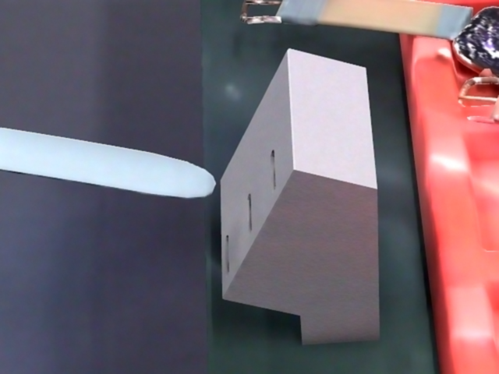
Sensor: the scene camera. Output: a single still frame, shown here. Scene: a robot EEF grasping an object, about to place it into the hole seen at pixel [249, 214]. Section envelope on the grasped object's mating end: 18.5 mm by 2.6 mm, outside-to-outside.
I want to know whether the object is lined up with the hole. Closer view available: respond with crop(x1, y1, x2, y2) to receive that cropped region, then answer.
crop(30, 80, 290, 340)
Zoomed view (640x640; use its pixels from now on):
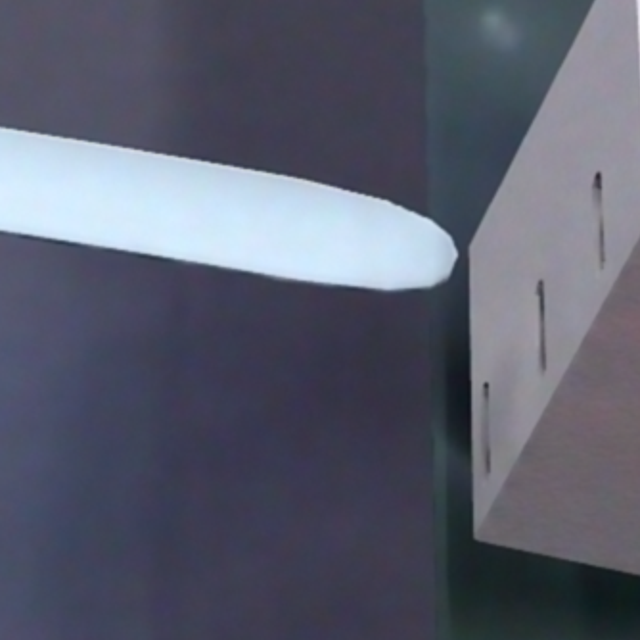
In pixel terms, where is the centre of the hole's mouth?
[539, 332]
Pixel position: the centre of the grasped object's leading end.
[455, 259]
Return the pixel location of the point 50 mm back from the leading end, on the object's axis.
[123, 202]
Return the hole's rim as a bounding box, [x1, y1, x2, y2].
[534, 279, 545, 385]
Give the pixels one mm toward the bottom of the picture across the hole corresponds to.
6.8
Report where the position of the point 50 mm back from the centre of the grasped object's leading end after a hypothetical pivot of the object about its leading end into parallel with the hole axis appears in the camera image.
[129, 184]
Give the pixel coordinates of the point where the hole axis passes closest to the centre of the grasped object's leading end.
[456, 313]
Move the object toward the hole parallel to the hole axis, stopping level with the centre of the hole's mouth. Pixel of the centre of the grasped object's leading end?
[538, 278]
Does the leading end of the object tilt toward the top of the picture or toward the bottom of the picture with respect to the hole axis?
up
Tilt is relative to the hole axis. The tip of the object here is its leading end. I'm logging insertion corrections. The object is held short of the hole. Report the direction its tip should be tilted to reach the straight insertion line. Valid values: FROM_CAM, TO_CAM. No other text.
FROM_CAM
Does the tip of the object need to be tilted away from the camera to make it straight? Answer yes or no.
yes
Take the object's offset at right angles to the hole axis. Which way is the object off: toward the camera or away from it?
Away from the camera, 7.4 mm.
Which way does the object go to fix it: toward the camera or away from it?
Toward the camera, 7.4 mm.
